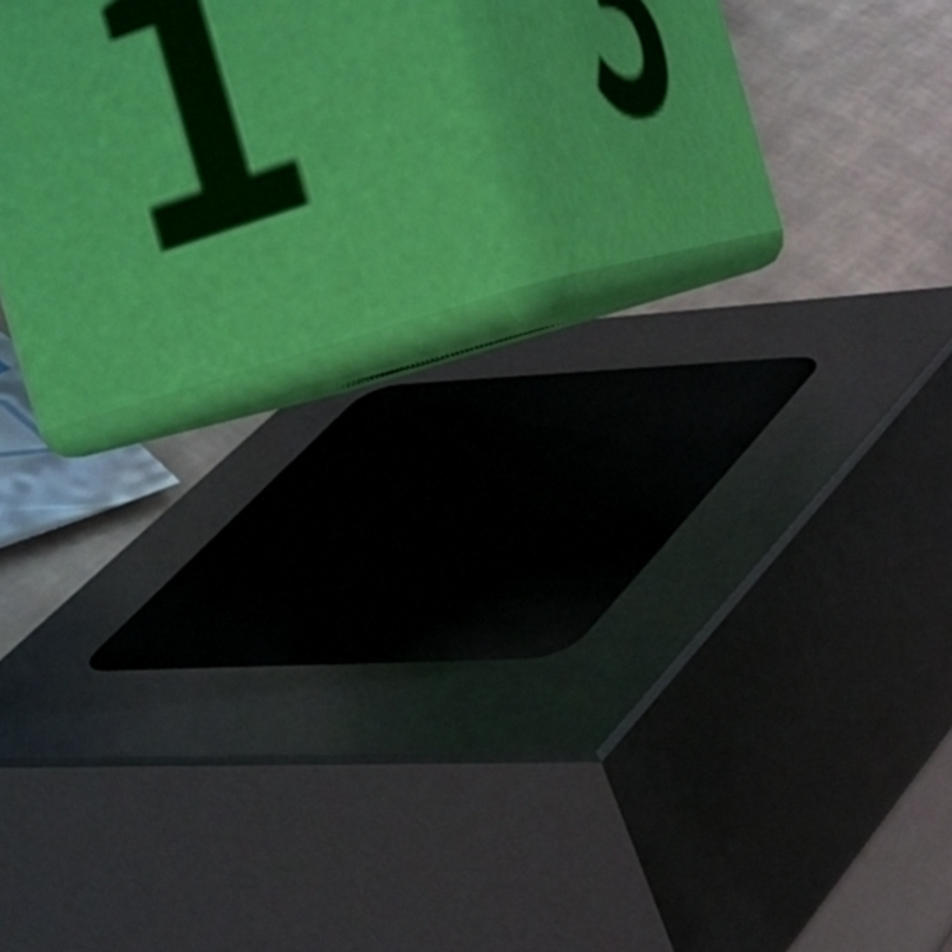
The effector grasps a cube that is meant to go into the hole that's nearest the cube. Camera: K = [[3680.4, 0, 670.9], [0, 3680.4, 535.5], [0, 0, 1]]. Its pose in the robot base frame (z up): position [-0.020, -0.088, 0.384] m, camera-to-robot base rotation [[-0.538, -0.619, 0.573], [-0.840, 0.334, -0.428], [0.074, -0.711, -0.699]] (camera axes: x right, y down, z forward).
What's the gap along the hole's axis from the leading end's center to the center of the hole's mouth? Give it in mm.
19.7 mm

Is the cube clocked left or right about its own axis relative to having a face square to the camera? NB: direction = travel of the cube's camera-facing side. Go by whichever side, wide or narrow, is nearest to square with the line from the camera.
left

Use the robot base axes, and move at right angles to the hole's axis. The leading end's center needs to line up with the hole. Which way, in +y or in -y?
+y

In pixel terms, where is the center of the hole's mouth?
[457, 508]

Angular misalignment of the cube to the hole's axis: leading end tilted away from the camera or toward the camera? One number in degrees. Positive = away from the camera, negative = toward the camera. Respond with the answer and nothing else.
-21

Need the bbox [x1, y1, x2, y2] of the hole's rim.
[62, 348, 842, 672]

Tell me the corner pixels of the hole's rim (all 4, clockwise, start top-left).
[62, 672], [371, 386], [842, 348], [563, 658]

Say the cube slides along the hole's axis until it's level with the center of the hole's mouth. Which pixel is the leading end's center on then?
[485, 500]

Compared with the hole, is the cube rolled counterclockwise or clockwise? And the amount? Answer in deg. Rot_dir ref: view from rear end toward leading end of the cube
counterclockwise, 9 degrees

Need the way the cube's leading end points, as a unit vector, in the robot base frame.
[-0.72, 0.07, -0.69]

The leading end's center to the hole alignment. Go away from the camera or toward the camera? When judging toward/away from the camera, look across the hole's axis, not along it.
away

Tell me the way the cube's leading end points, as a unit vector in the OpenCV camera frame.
[0.27, 0.96, 0.04]

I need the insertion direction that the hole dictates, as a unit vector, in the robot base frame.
[-0.47, -0.15, -0.87]

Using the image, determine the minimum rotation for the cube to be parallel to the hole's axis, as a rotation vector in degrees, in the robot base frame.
[-10, -18, 8]

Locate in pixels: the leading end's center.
[431, 360]

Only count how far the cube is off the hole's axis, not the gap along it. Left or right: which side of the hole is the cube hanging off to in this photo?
right

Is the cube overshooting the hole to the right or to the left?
right
